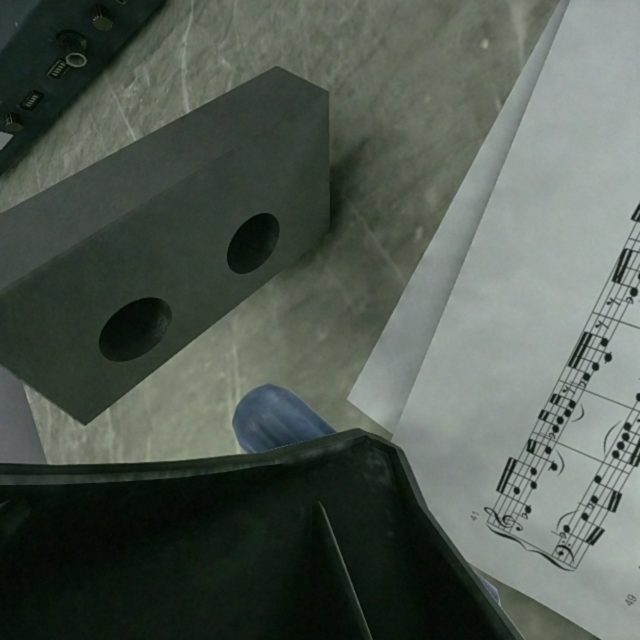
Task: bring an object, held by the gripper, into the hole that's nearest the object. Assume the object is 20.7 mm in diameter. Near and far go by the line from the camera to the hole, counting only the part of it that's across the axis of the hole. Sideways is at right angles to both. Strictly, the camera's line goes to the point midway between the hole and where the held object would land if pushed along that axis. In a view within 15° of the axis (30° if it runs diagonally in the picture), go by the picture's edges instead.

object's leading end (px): (249, 400)
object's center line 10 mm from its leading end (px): (272, 423)
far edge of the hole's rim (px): (155, 346)
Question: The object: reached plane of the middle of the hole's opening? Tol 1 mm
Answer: no
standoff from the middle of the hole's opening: 35 mm
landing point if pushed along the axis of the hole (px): (176, 331)
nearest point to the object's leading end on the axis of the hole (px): (213, 408)
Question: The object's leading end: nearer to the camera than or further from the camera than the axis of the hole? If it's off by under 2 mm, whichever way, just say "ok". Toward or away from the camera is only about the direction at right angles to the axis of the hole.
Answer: further
